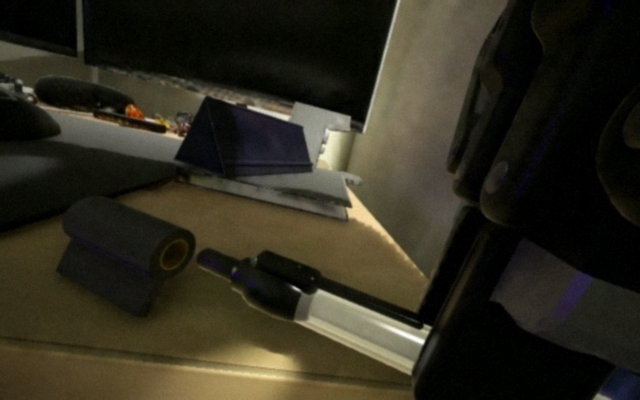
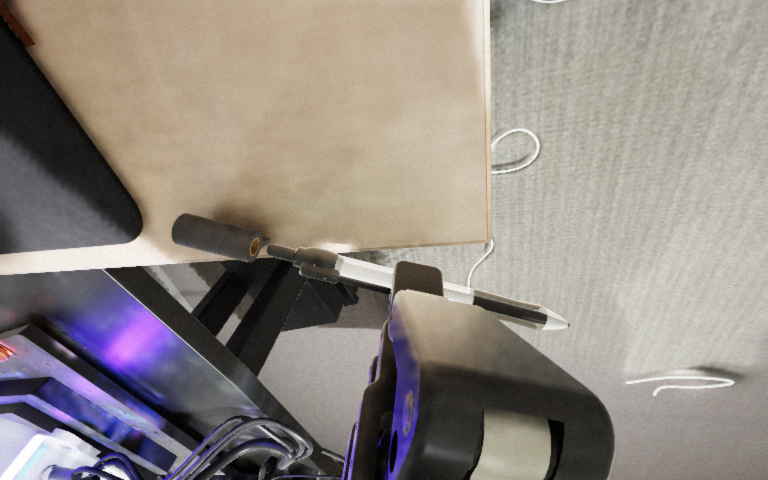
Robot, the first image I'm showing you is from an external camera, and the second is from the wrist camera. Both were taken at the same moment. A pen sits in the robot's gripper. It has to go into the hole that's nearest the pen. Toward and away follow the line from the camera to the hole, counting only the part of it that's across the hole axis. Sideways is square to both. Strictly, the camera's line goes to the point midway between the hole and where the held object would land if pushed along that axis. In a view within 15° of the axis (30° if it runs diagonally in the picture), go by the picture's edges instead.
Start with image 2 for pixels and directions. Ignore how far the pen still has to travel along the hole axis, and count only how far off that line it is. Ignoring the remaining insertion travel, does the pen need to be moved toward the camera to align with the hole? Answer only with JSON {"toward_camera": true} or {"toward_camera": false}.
{"toward_camera": false}

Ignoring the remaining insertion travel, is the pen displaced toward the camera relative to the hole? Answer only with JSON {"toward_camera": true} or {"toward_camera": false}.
{"toward_camera": true}
